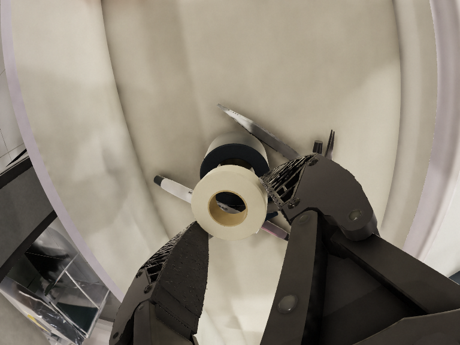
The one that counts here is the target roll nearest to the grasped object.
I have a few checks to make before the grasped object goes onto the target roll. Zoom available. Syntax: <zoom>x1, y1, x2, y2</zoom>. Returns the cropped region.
<zoom>150, 100, 290, 240</zoom>
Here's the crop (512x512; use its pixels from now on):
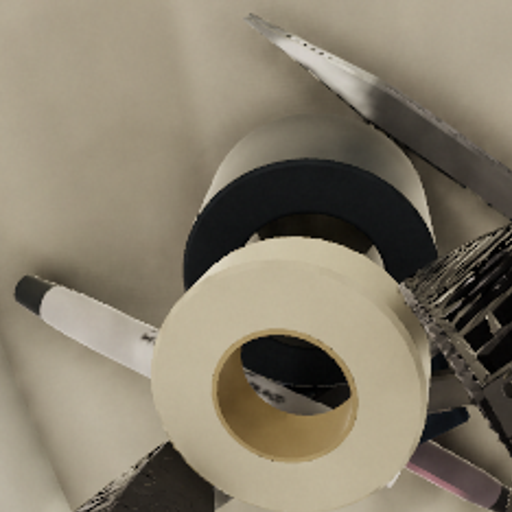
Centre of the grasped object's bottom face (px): (301, 360)
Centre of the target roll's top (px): (309, 283)
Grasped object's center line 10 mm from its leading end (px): (290, 383)
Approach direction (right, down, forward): [0.07, -0.45, 0.89]
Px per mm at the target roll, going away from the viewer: 4.2
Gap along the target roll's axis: 23.5 mm
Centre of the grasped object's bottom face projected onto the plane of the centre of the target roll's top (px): (308, 298)
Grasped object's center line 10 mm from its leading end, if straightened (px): (297, 392)

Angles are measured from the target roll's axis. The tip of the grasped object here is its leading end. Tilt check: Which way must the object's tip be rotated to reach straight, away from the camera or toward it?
The tip must be rotated 9° toward the camera.

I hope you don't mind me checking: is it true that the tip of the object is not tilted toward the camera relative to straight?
Yes

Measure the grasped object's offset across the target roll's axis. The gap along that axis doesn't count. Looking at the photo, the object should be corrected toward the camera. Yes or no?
Yes

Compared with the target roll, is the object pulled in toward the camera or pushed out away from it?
Pushed out

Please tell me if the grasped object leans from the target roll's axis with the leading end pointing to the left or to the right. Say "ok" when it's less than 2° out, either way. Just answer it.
Right

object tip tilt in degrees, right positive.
8
